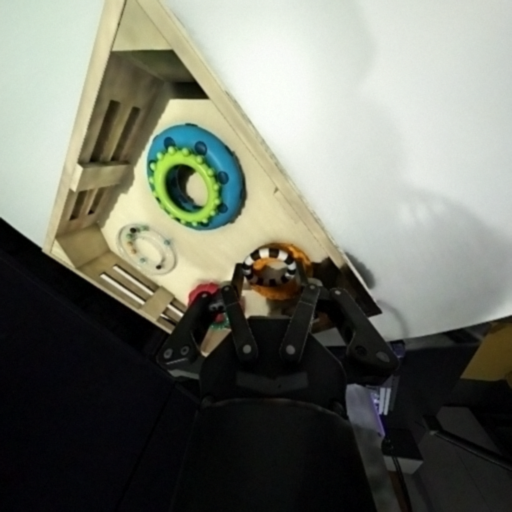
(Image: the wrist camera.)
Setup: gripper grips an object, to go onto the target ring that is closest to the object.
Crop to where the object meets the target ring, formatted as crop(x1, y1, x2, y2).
crop(200, 170, 360, 330)
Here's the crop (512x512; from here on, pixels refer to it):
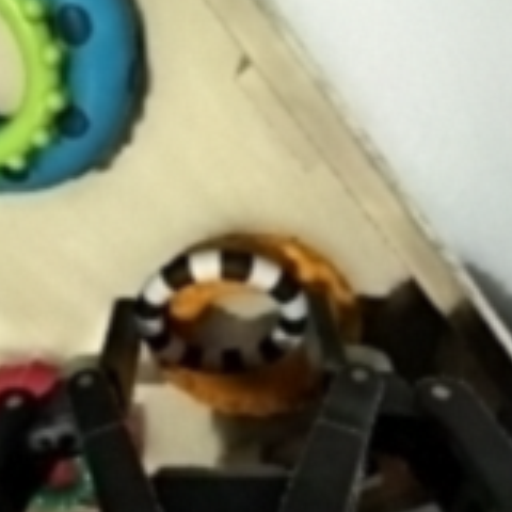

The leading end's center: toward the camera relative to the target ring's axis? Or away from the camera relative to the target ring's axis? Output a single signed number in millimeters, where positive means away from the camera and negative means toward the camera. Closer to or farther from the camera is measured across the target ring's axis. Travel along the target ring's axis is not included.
-24.6

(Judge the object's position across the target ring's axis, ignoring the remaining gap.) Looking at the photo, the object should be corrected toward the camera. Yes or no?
No

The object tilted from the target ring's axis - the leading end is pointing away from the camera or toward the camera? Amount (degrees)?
Toward, 11°

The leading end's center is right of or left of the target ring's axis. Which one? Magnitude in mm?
Left, 11.7 mm

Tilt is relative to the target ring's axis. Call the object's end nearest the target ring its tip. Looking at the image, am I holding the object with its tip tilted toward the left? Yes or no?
Yes
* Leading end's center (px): [220, 307]
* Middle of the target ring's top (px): [247, 348]
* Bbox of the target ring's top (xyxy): [152, 266, 348, 417]
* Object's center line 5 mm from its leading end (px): [220, 318]
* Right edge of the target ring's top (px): [348, 361]
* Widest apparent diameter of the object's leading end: 162 px
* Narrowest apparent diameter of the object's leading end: 109 px
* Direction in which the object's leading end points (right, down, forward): [0.04, -0.70, 0.72]
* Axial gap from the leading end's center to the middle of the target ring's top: 8.1 mm
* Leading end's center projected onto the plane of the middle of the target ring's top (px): [222, 294]
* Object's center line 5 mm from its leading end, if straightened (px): [218, 316]
